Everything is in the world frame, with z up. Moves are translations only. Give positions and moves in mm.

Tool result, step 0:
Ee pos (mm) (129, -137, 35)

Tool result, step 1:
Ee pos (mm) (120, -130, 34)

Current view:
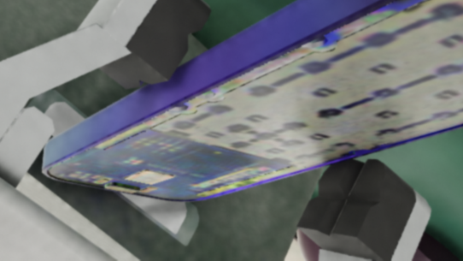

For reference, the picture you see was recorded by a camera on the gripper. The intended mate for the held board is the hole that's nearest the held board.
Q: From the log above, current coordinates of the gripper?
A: (120, -130, 34)
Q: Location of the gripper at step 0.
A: (129, -137, 35)
